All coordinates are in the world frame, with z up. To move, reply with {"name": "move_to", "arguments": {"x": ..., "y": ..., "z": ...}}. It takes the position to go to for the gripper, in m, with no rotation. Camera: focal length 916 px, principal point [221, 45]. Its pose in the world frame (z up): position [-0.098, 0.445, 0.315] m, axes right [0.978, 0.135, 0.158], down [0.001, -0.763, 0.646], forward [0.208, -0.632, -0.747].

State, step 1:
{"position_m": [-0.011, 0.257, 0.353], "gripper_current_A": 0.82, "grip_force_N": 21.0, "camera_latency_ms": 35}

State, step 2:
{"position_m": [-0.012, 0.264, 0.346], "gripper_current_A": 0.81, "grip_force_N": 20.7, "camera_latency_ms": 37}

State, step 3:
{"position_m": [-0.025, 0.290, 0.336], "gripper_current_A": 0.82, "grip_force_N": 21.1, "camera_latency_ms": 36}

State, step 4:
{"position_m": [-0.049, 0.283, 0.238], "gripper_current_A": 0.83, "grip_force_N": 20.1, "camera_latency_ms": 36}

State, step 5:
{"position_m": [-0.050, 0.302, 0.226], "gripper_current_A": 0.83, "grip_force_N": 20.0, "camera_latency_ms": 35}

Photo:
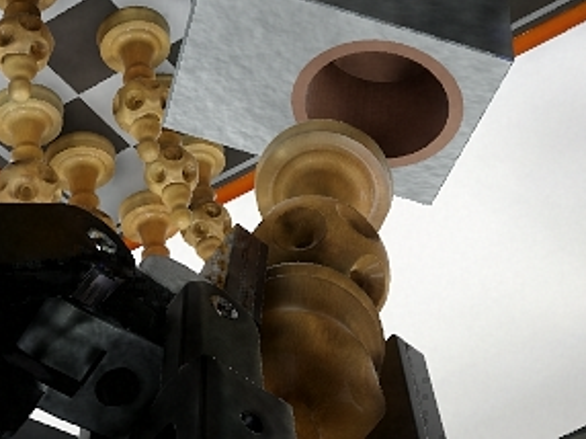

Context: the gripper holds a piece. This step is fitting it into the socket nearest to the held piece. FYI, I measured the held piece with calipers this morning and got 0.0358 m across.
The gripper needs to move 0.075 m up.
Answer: {"name": "move_to", "arguments": {"x": -0.050, "y": 0.302, "z": 0.301}}

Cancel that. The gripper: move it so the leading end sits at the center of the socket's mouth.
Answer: {"name": "move_to", "arguments": {"x": -0.028, "y": 0.303, "z": 0.199}}

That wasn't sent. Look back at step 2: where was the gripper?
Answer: [-0.012, 0.264, 0.346]
